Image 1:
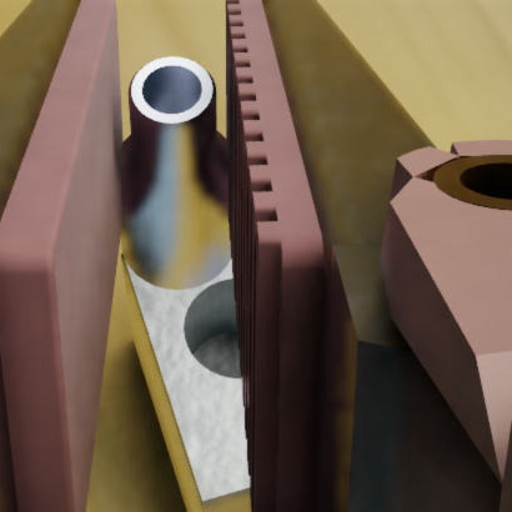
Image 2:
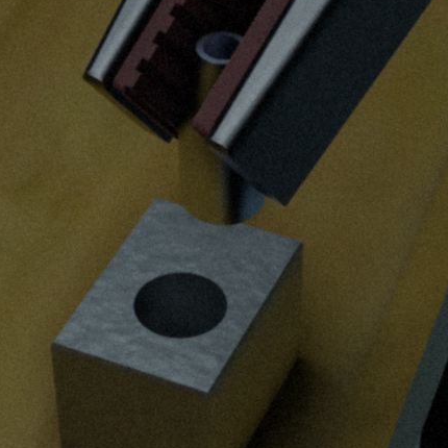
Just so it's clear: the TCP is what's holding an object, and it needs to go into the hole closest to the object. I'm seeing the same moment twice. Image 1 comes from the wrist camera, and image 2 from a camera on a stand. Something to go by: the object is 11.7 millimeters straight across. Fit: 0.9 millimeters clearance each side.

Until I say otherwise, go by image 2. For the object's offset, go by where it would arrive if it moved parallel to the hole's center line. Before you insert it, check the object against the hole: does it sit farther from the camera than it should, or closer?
Closer

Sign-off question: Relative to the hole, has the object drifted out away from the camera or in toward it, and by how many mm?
In toward the camera, 3 mm

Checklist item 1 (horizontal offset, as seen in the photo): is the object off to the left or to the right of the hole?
Right
